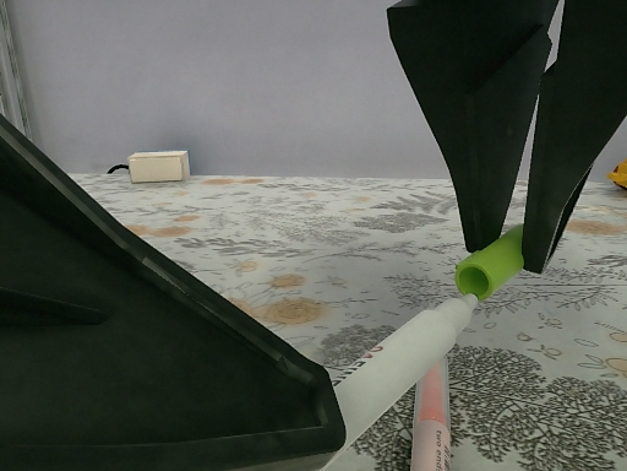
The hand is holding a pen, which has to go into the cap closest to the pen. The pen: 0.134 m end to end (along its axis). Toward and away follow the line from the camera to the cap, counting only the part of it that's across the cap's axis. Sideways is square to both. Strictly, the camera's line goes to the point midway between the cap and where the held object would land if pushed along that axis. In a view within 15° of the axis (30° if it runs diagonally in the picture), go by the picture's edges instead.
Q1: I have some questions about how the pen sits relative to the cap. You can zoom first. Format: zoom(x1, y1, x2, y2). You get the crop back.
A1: zoom(410, 240, 540, 370)
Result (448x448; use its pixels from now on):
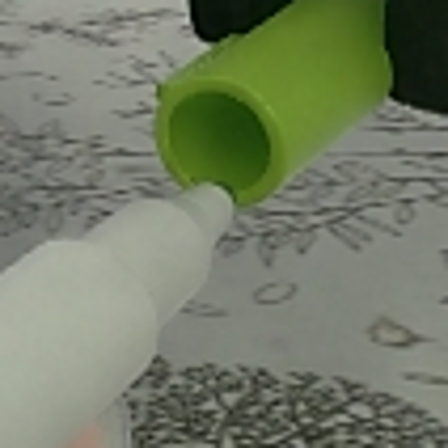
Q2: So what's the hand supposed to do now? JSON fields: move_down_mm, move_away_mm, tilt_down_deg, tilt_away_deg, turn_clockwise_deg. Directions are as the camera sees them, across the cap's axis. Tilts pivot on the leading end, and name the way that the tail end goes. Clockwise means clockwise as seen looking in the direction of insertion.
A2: {"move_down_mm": -3.3, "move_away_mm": 1.0, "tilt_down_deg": 0, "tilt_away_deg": 0, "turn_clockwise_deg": 0}
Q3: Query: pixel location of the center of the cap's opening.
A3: [218, 142]
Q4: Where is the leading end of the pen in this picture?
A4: [230, 188]
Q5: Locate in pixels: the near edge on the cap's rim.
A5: [255, 112]
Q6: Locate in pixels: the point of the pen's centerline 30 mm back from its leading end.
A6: [37, 351]
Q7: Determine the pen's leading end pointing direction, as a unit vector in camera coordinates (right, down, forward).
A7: [0.65, -0.25, 0.72]
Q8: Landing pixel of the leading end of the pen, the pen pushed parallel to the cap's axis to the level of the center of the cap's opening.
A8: [255, 168]
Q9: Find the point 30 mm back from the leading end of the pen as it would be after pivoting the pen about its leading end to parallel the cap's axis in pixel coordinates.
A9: [34, 348]
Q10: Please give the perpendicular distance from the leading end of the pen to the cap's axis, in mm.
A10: 3.4 mm
